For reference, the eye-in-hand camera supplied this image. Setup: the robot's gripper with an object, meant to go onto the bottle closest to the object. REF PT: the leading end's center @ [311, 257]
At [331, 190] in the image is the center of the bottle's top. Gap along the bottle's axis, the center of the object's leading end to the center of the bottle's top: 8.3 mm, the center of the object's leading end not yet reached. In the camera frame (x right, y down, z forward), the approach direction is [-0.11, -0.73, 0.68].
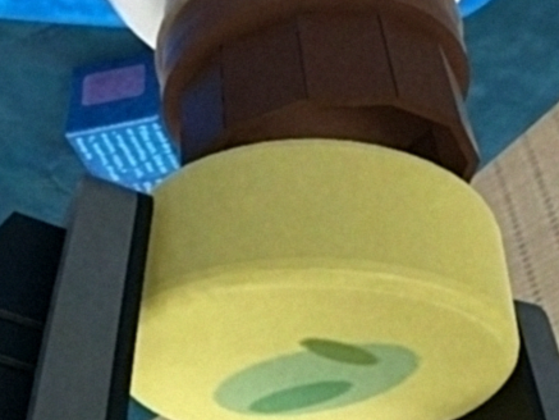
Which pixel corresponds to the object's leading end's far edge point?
[324, 342]
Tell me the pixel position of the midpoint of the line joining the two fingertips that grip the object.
[295, 337]
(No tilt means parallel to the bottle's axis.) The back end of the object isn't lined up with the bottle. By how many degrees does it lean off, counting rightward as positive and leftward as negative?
-6°
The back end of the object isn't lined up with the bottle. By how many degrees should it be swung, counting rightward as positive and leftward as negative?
+6°
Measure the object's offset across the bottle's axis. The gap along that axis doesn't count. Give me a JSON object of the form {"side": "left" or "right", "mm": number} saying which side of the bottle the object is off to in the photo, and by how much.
{"side": "left", "mm": 3}
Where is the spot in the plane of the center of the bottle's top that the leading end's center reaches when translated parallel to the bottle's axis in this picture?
[303, 192]
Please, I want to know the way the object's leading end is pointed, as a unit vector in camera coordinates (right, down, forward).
[0.00, -0.65, 0.76]
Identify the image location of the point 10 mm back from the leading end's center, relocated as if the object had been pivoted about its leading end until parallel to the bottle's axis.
[323, 343]
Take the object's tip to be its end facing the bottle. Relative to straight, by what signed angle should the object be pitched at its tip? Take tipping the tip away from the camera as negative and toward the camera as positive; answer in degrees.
+7°
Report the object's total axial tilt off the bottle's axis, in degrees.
9°
